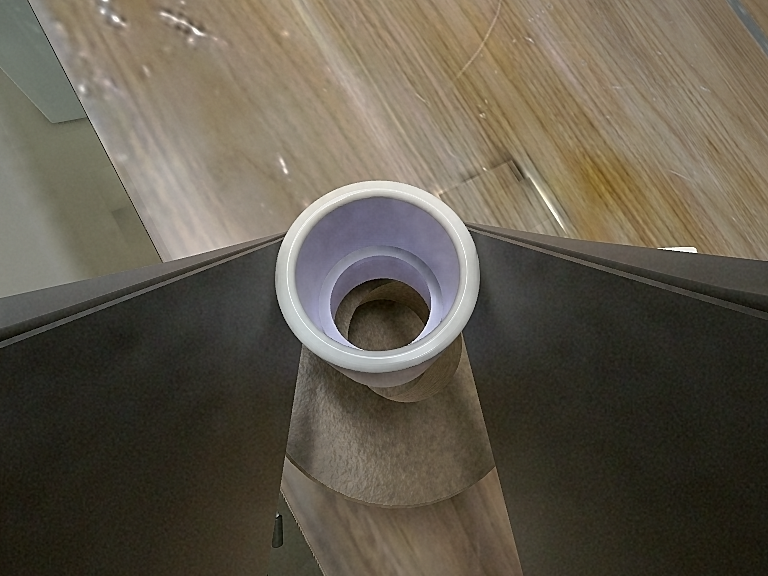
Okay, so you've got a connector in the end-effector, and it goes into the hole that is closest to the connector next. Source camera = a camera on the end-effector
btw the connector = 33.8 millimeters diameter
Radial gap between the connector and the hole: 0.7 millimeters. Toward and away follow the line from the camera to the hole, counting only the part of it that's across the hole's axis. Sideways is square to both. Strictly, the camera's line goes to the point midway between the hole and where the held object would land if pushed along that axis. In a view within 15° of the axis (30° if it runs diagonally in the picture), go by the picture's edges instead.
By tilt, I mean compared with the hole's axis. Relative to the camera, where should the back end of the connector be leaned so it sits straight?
Away from the camera
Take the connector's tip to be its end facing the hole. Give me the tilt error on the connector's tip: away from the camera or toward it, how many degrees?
Away from the camera, 12°
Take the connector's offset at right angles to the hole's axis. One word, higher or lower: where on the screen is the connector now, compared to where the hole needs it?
higher
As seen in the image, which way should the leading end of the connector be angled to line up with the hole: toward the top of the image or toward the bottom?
top
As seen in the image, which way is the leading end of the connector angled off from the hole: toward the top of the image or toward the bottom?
bottom
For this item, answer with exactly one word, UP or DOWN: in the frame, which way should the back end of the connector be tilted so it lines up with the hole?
DOWN
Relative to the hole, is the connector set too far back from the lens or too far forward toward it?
Too far forward toward the lens, 6.4 mm.
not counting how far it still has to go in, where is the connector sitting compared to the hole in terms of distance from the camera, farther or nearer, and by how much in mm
nearer, 6.4 mm
